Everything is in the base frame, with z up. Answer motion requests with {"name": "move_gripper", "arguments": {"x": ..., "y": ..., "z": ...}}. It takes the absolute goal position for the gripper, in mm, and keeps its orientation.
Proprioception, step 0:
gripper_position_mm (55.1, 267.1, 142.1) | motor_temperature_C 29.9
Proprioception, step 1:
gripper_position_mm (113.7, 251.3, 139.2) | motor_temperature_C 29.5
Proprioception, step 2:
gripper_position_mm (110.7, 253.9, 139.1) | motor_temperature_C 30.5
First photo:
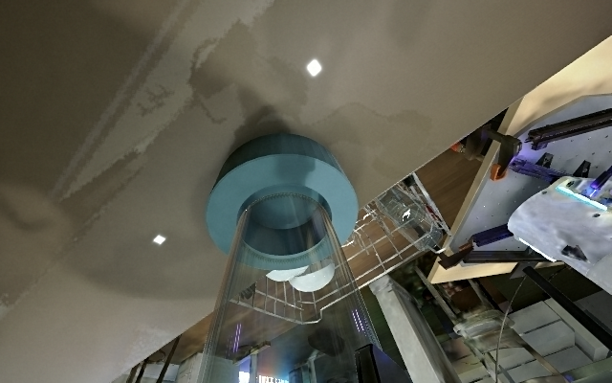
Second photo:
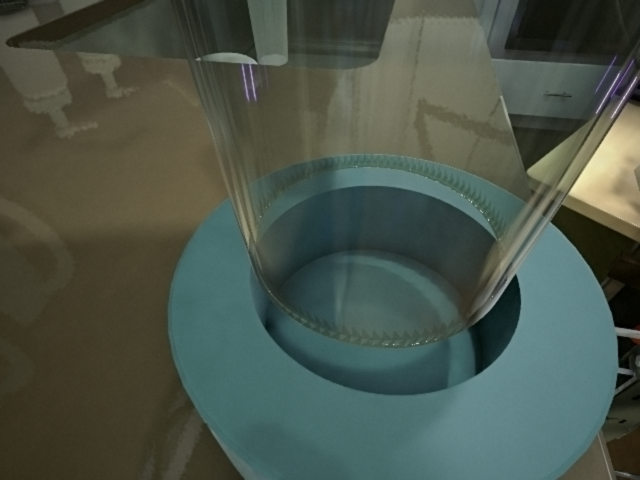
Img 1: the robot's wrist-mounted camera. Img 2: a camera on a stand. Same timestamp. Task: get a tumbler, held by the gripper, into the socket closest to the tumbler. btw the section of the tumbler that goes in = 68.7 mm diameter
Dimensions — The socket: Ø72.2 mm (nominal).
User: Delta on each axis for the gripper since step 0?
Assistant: (55.6, -13.2, -3.0)

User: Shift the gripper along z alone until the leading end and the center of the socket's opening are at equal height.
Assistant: {"name": "move_gripper", "arguments": {"x": 110.7, "y": 253.9, "z": 129.8}}

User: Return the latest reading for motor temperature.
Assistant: 30.5 C
